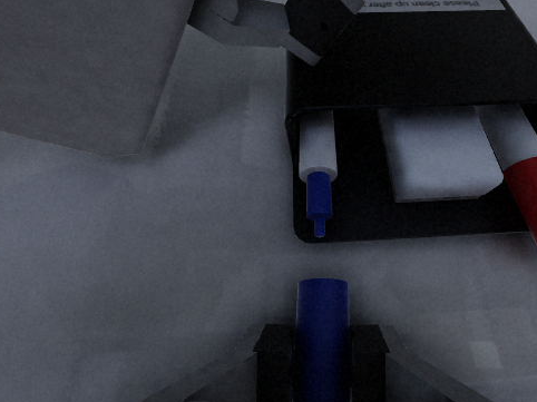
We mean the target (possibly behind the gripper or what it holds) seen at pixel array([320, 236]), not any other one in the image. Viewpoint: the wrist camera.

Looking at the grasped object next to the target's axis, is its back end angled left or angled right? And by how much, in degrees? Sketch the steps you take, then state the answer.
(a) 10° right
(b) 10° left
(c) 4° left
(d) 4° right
Leading end at [323, 284]
30 mm back along its center line: [321, 386]
If it were straight, that would be at [328, 383]
The difference has a component of 6.3 px left
At about 3.19 px/mm, that's 6.3 / 3.19 = 2.0 mm
Its back end leans asin(2.0 / 30) = 4° that way, so its leading end points right
Answer: c
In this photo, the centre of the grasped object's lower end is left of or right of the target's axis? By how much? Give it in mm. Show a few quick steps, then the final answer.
Leading end at [323, 284], target at [320, 236]
Gap along the axis ≈ 18.1 mm
Pushed straight on, it lands at [320, 236]
Its miss has a component of 0.8 px right
Scale that way ≈ 2.46 px/mm
Offset = 0.8 / 2.46 = 0.3 mm
Answer: right, 0.3 mm
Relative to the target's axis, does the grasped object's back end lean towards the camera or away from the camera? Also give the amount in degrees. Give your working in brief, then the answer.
If it were straight, the grasped object would be seen about 86° from end-on
It's seen about 79° from end-on
Its back end leans 86 - 79 = 7° towards the camera, so its leading end points away from the camera
Answer: towards, 7°
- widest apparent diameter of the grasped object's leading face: 51 px
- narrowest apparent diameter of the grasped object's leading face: 10 px
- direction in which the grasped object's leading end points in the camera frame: [0.01, -0.85, 0.53]
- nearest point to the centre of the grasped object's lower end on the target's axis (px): [322, 283]
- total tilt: 8°
